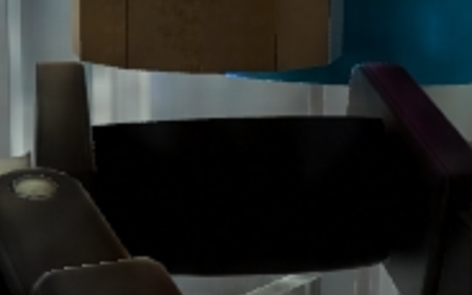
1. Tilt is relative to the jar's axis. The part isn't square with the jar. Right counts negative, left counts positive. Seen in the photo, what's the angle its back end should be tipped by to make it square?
3.2°
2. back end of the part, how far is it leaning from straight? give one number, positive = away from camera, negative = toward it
-14.6°
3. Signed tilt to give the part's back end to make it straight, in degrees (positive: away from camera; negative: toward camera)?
+14.6°
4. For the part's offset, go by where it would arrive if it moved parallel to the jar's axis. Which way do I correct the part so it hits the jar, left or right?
left
